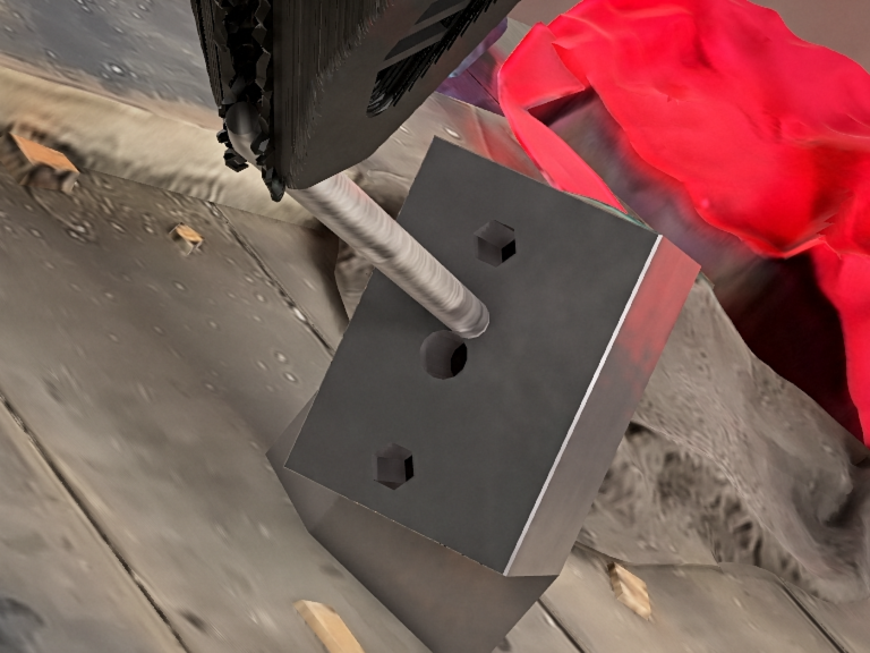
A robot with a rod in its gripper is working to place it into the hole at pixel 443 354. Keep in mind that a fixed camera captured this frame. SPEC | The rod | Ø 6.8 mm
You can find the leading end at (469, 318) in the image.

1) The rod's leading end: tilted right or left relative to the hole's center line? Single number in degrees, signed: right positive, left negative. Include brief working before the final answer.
Leading end at (469, 318)
50 mm back along its center line: (401, 258)
If it were straight, that would be at (387, 285)
The difference has a component of 13.2 px right
At about 6.62 px/mm, that's 13.2 / 6.62 = 2.0 mm
Its tail end leans asin(2.0 / 50) = 2° that way, so its leading end points left
So: -2
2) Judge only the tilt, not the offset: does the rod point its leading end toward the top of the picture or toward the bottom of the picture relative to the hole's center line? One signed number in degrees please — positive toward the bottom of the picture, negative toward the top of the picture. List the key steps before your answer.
Leading end at (469, 318)
50 mm back along its center line: (401, 258)
If it were straight, that would be at (387, 285)
The difference has a component of 26.8 px toward the top of the picture
At about 6.82 px/mm, that's 26.8 / 6.82 = 3.9 mm
Its tail end leans asin(3.9 / 50) = 4° that way, so its leading end points toward the bottom of the picture
So: +4
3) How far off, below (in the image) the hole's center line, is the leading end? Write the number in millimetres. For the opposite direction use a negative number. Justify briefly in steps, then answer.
Leading end at (469, 318), hole at (443, 354)
Gap along the axis ≈ 2.1 mm
Pushed straight in, it lands at (472, 319)
Its miss has a component of 34.3 px toward the top of the picture
Scale that way ≈ 5.98 px/mm
Offset = 34.3 / 5.98 = 5.7 mm
So: -5.7
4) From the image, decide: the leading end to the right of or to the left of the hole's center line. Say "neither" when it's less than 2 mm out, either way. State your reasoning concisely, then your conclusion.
Leading end at (469, 318), hole at (443, 354)
Gap along the axis ≈ 2.1 mm
Pushed straight in, it lands at (472, 319)
Its miss has a component of 28.9 px right
Scale that way ≈ 5.82 px/mm
Offset = 28.9 / 5.82 = 5.0 mm
So: Right
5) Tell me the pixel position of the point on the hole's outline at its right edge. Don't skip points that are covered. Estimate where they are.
(467, 354)
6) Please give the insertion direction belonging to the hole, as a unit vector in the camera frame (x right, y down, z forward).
[0.25, 0.09, 0.96]
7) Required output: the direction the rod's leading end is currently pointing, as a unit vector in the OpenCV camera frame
[0.21, 0.17, 0.96]
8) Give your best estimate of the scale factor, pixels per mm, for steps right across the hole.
5.8
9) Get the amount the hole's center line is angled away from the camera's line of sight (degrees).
15
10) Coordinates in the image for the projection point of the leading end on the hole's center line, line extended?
(440, 353)
